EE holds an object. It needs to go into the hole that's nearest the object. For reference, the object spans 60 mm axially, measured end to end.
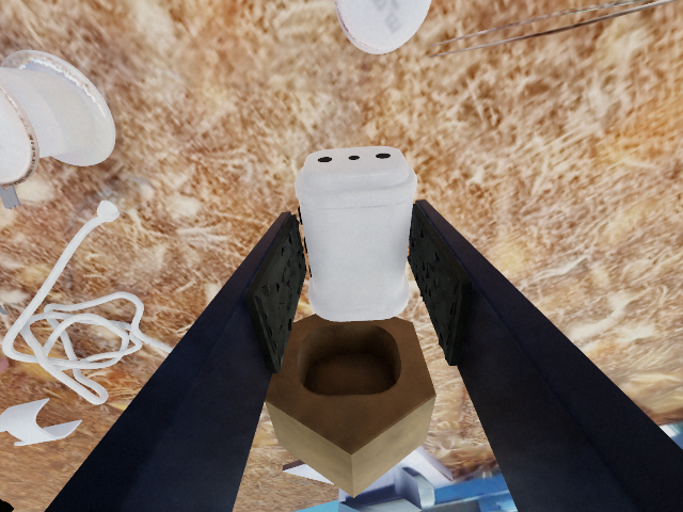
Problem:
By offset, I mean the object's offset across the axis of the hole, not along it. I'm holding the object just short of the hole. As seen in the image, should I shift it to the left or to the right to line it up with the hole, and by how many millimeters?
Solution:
To the left, 5.3 mm
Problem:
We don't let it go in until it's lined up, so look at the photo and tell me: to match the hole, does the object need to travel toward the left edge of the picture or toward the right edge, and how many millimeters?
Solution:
Toward the left edge, 5.3 mm
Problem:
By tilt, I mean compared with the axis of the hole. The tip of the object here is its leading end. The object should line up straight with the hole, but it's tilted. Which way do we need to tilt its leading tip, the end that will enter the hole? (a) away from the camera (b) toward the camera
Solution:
b
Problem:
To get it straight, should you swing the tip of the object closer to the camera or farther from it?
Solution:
closer
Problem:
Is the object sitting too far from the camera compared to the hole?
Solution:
Yes
